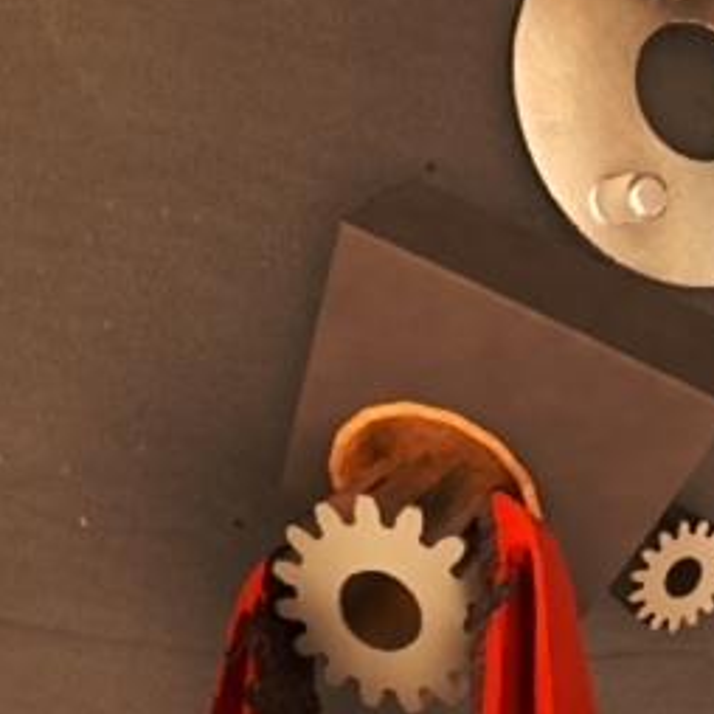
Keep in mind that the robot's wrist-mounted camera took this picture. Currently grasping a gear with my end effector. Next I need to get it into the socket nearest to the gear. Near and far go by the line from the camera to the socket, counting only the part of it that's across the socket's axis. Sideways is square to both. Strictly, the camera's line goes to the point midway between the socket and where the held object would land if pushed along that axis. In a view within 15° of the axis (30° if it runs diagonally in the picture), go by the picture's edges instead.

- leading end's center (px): [433, 553]
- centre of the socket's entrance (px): [430, 500]
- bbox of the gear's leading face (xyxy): [338, 450, 538, 644]
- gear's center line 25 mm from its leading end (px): [380, 609]
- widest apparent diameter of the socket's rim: 203 px
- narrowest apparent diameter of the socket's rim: 141 px
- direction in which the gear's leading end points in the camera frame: [0.40, -0.10, 0.91]
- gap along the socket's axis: 16 mm
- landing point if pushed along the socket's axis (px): [462, 504]
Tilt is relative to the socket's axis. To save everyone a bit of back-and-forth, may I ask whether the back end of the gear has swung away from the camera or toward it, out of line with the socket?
Toward
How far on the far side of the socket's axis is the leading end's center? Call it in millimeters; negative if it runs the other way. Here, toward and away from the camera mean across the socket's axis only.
-4
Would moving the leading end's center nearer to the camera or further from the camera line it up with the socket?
further
